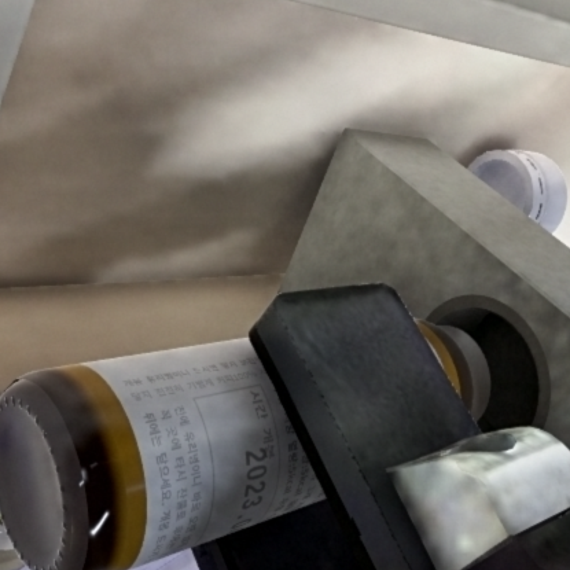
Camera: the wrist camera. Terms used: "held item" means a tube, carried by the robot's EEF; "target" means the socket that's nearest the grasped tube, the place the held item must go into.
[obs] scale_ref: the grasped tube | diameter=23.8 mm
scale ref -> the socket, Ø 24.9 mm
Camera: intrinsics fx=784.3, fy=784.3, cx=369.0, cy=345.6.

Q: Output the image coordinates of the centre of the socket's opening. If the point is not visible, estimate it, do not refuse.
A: [474, 382]

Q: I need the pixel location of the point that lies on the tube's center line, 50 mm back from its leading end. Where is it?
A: [194, 443]

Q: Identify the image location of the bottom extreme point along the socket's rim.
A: [490, 456]

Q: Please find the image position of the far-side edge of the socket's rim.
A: [419, 393]

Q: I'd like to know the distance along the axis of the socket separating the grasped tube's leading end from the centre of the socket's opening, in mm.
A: 1 mm

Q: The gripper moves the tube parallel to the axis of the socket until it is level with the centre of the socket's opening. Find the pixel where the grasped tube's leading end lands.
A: [451, 377]

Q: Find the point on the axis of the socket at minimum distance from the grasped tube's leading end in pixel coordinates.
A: [470, 383]

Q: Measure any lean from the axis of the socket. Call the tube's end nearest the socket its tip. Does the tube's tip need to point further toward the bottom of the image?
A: Yes

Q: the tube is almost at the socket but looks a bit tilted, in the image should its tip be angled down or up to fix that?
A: its tip should be angled down.

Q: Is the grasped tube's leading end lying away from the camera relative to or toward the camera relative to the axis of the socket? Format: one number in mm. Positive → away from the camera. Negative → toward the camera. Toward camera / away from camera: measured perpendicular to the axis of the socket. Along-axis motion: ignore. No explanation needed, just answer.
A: 5

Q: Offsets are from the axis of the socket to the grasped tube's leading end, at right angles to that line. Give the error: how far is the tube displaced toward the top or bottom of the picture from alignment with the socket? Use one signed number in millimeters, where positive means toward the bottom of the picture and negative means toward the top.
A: -2 mm

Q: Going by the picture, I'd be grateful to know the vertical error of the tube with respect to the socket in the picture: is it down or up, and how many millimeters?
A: Up, 2 mm
